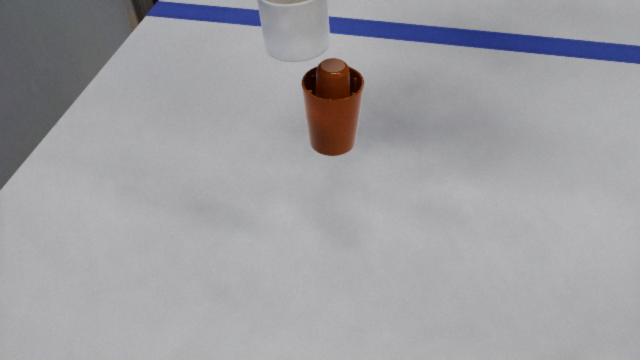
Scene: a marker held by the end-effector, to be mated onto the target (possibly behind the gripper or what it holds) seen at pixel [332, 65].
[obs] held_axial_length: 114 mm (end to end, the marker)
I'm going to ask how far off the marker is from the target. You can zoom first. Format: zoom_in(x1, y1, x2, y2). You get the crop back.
zoom_in(210, 0, 390, 180)
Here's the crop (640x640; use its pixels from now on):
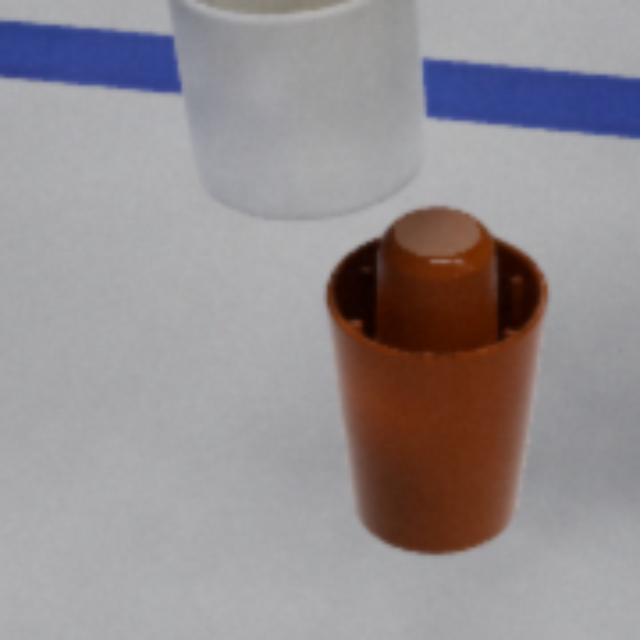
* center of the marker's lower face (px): [311, 158]
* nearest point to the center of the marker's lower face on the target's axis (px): [437, 169]
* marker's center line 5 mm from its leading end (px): [304, 99]
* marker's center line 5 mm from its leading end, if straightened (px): [308, 100]
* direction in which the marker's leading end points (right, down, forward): [0.07, 0.70, 0.71]
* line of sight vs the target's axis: 56°
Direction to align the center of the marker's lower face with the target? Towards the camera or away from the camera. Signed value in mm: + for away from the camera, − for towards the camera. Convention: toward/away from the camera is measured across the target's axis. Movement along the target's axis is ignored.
-1.9
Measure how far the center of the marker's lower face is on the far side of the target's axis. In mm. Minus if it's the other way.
1.9
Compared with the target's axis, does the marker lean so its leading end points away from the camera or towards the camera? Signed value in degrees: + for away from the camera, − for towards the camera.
-1
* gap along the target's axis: 5.7 mm
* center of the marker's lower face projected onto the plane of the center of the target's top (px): [314, 221]
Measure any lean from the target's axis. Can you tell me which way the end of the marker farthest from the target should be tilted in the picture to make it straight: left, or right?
Right
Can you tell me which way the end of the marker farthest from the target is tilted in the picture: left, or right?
Left
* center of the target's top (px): [437, 232]
